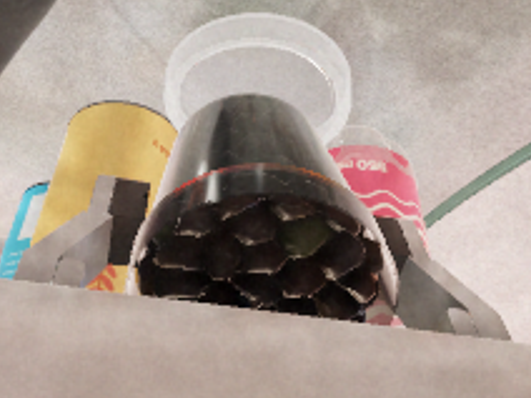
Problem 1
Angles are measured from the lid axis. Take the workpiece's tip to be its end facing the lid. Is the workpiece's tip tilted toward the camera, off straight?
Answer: No.
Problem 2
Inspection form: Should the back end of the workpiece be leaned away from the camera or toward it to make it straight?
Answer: The back end should be leaned 20° away from the camera.
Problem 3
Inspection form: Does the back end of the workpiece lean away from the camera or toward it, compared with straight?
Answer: The back end leans 20° toward the camera.
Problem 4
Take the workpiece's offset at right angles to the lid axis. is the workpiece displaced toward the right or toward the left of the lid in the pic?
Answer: toward the left
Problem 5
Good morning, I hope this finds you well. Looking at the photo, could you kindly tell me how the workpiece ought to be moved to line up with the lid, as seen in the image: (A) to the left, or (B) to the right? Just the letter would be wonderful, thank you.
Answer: B
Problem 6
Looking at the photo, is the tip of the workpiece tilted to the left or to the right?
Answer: To the left.
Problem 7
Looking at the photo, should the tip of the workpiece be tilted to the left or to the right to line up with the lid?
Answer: To the right.
